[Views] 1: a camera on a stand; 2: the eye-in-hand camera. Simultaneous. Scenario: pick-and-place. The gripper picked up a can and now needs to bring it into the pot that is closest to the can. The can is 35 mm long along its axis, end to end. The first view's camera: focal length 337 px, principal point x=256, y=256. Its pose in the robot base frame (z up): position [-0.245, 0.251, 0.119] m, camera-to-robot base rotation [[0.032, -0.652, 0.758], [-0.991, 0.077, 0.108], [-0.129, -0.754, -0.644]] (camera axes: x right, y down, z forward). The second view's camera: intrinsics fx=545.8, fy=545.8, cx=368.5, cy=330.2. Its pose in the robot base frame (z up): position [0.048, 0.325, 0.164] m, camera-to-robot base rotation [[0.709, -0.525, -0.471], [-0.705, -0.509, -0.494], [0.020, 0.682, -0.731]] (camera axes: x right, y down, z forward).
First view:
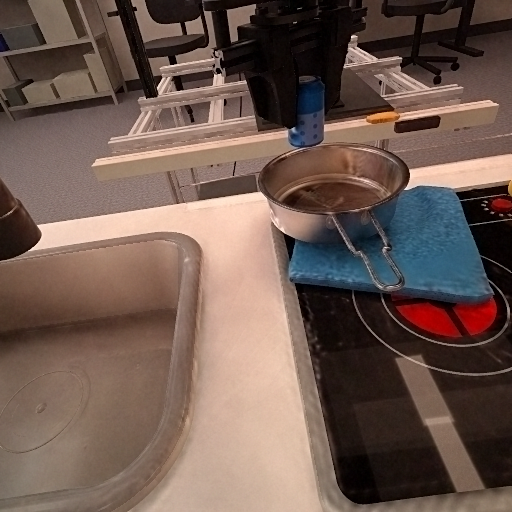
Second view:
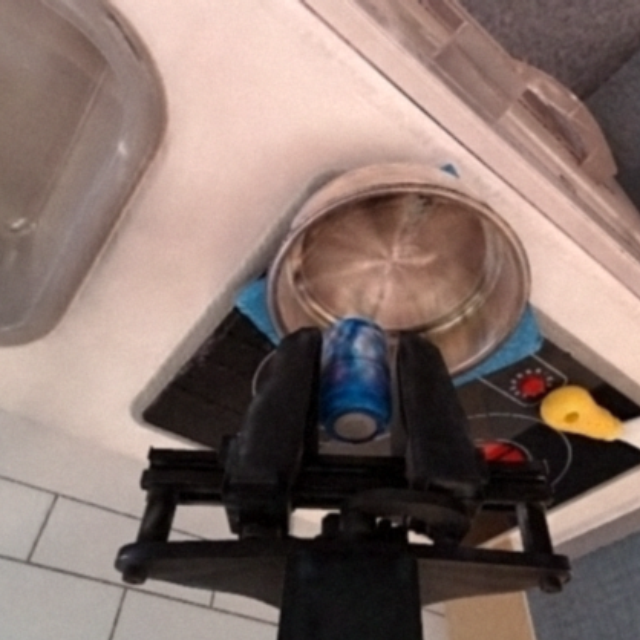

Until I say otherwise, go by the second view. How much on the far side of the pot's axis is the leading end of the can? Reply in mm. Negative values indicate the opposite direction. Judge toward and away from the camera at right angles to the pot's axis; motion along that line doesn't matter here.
-7.3
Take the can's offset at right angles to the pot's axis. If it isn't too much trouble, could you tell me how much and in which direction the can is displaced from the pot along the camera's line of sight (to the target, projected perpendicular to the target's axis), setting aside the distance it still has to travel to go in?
7.3 mm toward the camera
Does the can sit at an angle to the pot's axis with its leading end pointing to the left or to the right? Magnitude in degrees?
0°
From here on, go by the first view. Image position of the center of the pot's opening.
x=330, y=172
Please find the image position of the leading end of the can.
x=306, y=140
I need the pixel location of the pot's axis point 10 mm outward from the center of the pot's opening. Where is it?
x=330, y=158
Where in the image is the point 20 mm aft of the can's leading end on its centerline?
x=305, y=106
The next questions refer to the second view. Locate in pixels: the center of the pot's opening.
x=397, y=304
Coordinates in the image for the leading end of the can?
x=355, y=340
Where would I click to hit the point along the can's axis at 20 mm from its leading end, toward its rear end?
x=355, y=387
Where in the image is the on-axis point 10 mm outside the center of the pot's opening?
x=399, y=322
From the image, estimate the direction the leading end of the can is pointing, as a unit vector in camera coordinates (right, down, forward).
[-0.01, -0.69, 0.72]
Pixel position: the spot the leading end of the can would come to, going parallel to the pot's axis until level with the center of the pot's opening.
x=355, y=290
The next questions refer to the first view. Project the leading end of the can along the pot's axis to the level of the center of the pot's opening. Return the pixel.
x=307, y=179
